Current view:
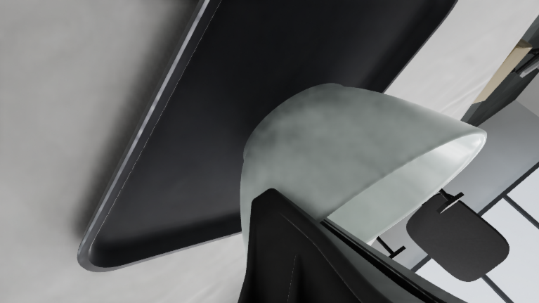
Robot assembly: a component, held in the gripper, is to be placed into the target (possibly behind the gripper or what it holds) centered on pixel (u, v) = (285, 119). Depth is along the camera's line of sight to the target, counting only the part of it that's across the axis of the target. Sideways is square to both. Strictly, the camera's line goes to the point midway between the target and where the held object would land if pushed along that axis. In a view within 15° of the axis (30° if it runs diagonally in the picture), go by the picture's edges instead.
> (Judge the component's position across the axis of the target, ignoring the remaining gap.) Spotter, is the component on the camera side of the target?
No
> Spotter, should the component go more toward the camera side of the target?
Yes
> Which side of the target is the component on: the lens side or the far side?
the far side
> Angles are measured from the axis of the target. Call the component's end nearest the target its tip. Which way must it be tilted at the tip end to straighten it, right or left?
left
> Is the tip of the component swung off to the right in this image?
Yes.
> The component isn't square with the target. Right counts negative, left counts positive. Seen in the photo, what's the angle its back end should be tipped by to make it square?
-6°
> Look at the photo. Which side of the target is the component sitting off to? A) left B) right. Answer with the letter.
B
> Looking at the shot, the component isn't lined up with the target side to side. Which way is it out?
Right
